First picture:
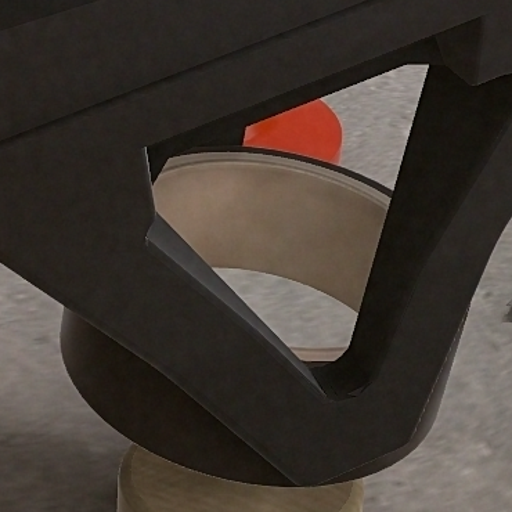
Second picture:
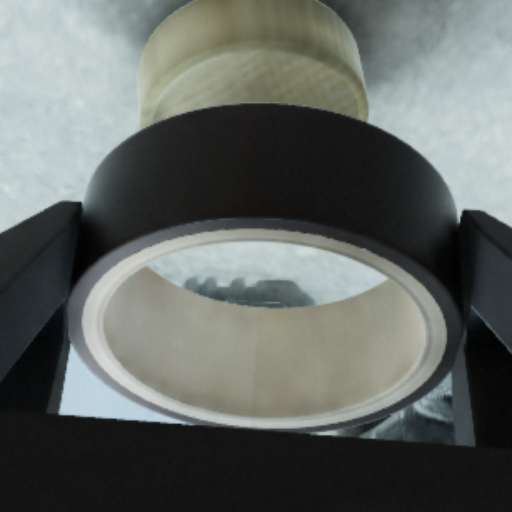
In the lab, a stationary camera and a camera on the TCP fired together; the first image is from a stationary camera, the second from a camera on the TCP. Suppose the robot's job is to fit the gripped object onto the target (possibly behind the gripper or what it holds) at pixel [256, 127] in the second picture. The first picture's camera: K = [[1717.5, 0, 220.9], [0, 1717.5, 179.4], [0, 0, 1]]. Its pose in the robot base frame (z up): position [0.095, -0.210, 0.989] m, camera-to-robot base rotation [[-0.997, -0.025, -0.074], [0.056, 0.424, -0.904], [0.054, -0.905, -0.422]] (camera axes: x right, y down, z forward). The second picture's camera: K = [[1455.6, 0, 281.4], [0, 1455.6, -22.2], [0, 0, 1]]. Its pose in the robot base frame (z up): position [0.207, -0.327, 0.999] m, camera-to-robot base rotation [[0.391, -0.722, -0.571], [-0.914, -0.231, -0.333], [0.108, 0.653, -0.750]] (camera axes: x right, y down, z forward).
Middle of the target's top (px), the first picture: (242, 471)
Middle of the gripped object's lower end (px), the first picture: (251, 358)
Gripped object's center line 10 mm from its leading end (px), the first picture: (265, 294)
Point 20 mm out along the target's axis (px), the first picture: (251, 338)
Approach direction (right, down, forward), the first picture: [-0.05, 0.91, 0.42]
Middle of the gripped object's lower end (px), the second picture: (270, 223)
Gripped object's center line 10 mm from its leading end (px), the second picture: (266, 288)
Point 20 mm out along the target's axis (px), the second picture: (270, 240)
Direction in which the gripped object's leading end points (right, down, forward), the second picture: [0.04, -0.70, 0.72]
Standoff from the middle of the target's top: 17.0 mm
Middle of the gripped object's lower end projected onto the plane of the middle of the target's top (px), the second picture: (257, 128)
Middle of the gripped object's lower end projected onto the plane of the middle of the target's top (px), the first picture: (243, 469)

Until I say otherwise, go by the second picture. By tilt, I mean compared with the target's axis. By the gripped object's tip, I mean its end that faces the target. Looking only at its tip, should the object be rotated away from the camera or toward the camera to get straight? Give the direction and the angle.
Away from the camera, 2.6°

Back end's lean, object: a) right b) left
b

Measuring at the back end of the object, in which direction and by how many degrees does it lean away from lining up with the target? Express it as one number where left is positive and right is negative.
+8.7°

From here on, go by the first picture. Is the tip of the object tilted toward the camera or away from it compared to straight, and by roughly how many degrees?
Away from the camera, 5.8°

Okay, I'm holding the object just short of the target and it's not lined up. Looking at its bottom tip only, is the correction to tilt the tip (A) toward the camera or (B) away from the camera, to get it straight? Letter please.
A

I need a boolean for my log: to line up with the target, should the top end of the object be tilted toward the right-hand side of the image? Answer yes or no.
no

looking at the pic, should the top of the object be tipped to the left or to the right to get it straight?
left
